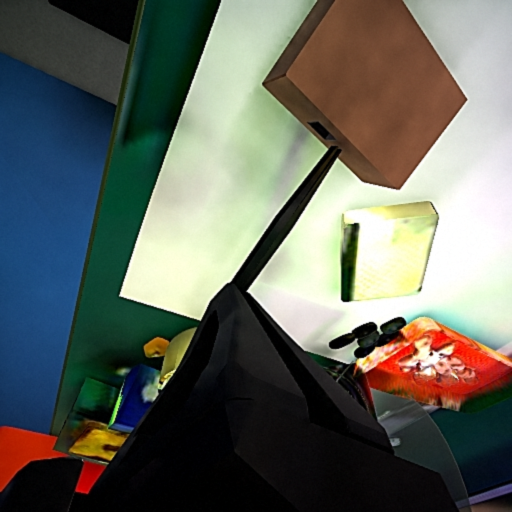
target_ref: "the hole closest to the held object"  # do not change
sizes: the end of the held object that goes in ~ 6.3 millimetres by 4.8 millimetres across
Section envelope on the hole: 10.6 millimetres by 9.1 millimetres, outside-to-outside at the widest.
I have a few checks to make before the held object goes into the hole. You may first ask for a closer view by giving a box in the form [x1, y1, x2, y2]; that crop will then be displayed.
[290, 90, 410, 210]
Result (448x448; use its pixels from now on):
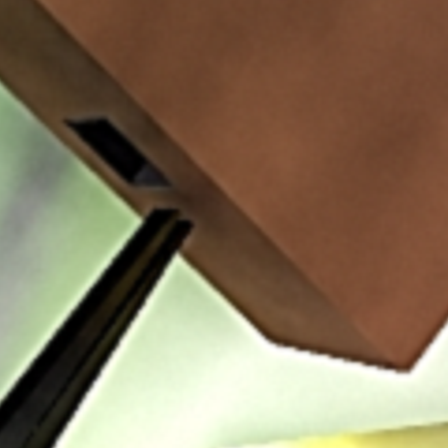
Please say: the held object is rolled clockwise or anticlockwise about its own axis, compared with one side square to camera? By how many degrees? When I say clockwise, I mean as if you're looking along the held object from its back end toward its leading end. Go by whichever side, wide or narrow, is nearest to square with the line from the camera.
Hard to tell from this view: somewhere between 48.0° clockwise and 17.0° clockwise. A closer look or another angle would help.
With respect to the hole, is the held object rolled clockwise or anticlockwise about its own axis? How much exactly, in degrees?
Hard to tell from this view: somewhere between 21.0° clockwise and 9.0° anticlockwise. A closer look or another angle would help.
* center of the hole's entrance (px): (119, 153)
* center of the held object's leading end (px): (174, 215)
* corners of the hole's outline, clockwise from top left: (66, 122), (106, 120), (172, 186), (130, 184)
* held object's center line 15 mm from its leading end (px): (92, 330)
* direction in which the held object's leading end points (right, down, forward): [0.57, -0.81, -0.12]
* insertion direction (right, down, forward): [0.58, -0.81, -0.11]
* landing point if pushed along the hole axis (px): (183, 202)
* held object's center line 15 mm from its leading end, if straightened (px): (92, 330)
